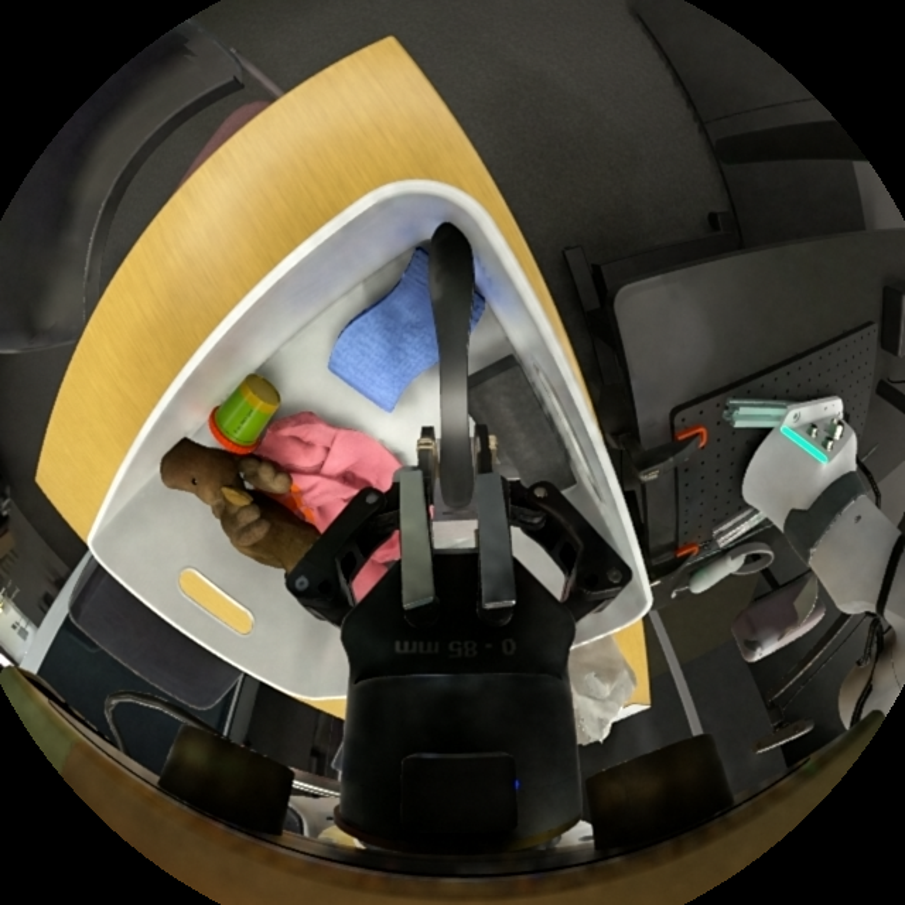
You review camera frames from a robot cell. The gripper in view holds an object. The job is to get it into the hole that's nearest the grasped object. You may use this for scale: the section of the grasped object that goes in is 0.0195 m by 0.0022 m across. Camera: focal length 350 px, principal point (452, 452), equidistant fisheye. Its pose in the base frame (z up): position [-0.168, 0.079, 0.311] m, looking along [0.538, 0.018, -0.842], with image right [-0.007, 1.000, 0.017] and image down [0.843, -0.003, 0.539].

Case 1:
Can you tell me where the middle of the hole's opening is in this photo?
(458, 512)
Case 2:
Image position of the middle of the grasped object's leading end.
(457, 506)
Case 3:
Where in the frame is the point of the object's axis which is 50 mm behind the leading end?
(456, 445)
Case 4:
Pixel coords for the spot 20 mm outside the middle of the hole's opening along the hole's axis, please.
(457, 488)
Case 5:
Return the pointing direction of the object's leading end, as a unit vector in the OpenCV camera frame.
[0.03, 0.78, 0.63]
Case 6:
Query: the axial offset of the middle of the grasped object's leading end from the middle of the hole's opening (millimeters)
2.2 mm
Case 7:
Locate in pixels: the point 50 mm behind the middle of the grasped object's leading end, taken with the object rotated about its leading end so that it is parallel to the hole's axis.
(453, 440)
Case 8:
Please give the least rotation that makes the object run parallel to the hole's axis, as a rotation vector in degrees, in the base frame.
[0, -6, 1]
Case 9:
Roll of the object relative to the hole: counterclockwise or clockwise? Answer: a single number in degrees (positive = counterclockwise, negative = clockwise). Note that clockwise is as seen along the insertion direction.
-1
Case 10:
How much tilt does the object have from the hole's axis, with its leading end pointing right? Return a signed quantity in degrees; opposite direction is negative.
-1
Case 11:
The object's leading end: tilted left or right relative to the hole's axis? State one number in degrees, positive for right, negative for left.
-1
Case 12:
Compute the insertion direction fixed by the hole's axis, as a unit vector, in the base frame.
[1.00, 0.05, 0.00]
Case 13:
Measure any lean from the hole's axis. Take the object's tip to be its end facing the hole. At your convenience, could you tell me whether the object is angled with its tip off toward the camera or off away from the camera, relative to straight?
Away
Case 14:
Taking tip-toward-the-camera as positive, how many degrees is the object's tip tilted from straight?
-6 degrees
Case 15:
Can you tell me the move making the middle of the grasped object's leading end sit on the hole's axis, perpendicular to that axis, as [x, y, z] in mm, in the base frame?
[0.0, 0.4, 3.3]
